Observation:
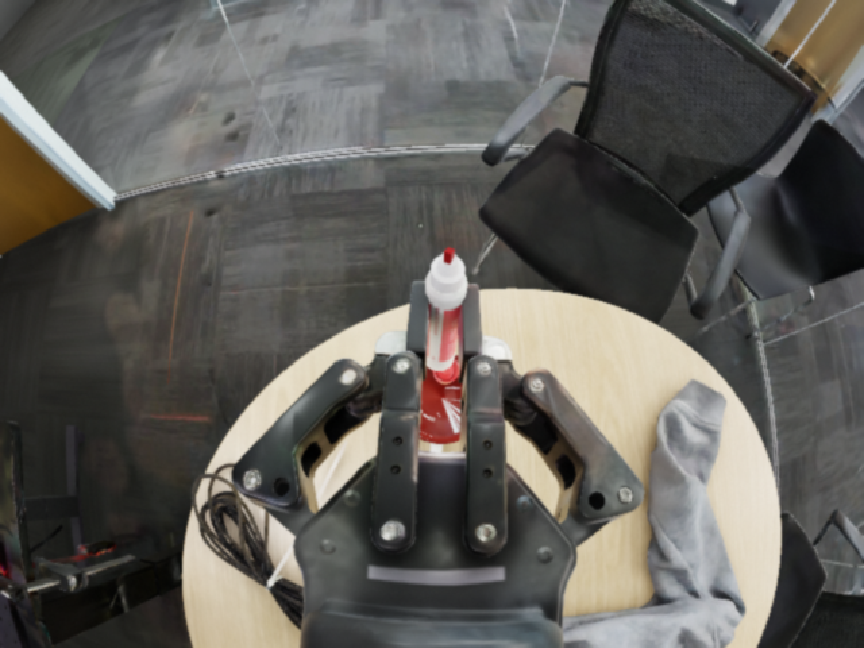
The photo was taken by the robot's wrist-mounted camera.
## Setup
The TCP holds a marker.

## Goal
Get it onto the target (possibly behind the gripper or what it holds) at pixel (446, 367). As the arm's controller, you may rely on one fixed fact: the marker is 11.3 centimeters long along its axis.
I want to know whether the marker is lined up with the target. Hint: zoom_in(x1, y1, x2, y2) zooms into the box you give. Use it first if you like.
zoom_in(360, 290, 500, 430)
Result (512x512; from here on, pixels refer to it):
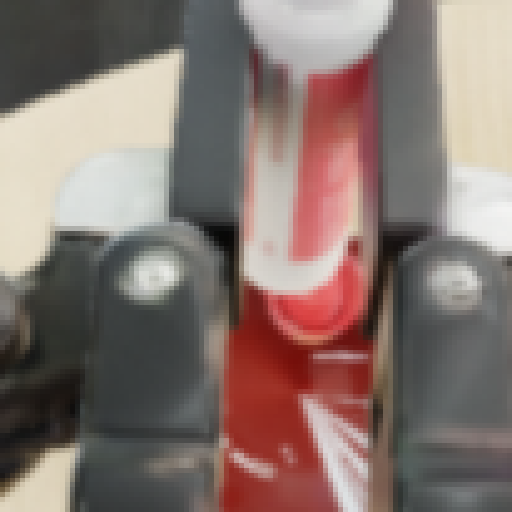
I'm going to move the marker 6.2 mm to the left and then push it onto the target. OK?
No. That move goes the wrong way. Tilt the marker's rear end 7° toward the bottom of the picture, pivoting on its bottom. Move the marker 6.2 mm to the right. Then push it straight on.
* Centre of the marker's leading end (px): [288, 244]
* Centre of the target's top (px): [316, 283]
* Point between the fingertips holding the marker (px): [309, 22]
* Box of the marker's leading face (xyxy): [232, 193, 344, 297]
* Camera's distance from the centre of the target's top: 27.5 cm
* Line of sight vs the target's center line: 11°
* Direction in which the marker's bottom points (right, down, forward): [-0.02, 0.41, 0.91]
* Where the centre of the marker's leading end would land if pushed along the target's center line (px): [283, 284]
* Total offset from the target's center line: 6.2 mm
